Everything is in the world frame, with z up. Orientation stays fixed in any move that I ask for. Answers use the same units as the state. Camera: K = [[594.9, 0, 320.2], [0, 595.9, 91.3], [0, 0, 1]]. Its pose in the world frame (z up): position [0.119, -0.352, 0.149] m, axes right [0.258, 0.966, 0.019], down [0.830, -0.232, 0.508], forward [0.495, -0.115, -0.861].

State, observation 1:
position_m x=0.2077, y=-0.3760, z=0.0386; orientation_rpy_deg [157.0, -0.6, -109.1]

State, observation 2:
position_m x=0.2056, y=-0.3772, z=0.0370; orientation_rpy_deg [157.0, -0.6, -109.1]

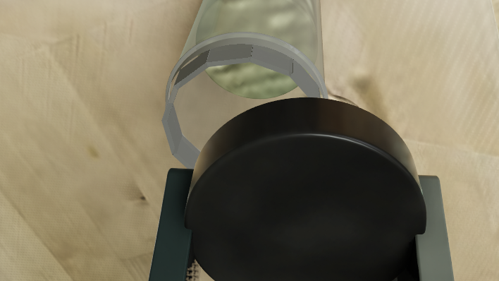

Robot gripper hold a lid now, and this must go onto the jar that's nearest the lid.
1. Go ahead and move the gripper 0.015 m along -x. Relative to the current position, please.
x=-0.0150, y=0.0000, z=0.0000
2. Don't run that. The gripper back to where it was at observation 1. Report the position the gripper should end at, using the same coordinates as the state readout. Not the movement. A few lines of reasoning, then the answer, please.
Now at x=0.2056, y=-0.3772, z=0.0370
Move by x=0.0021, y=0.0012, z=0.0016
x: 0.2056 + 0.0021 = 0.2077
y: -0.3772 + 0.0012 = -0.3760
z: 0.0370 + 0.0016 = 0.0386
So: x=0.2077, y=-0.3760, z=0.0386
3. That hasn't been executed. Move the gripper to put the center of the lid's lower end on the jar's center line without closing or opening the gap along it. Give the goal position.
x=0.2055, y=-0.3947, z=0.0370
